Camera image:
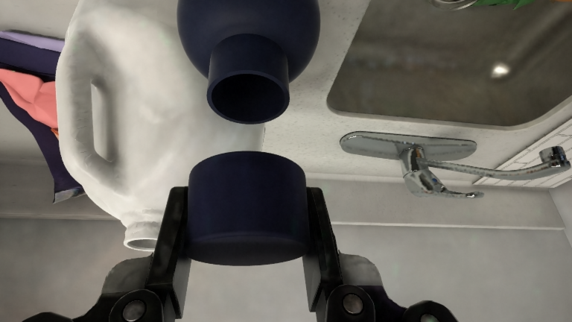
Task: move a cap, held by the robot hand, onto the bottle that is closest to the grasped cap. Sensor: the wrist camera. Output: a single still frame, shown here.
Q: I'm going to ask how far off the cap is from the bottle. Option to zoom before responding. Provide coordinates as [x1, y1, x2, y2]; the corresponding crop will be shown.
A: [140, 0, 430, 290]
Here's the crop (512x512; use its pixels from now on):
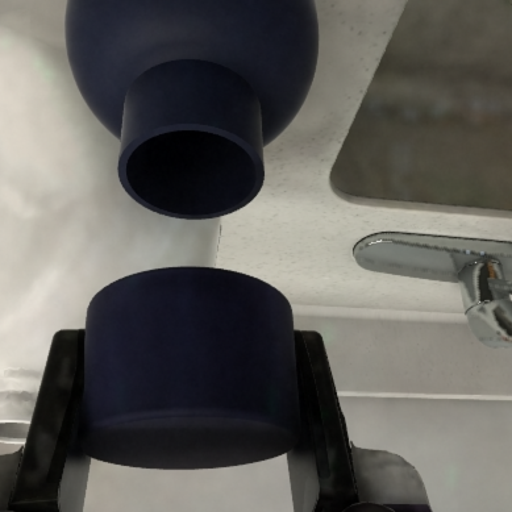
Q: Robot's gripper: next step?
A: Shift the cap 0.5 mm left and 4.1 mm farther from the camera. Then guide it straight on.
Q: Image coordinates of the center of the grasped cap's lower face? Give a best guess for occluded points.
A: [191, 315]
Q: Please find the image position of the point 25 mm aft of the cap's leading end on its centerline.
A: [190, 434]
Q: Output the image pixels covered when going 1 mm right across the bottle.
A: 4.0
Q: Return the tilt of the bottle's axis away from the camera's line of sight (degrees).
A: 50 degrees
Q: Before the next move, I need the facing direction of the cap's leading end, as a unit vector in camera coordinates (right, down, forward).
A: [-0.05, -0.87, 0.48]
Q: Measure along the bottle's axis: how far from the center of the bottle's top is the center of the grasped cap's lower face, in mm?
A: 40.8 mm
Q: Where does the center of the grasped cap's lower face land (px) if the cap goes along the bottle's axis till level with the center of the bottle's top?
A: [194, 166]
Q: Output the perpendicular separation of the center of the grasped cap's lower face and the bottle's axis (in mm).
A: 4.1 mm
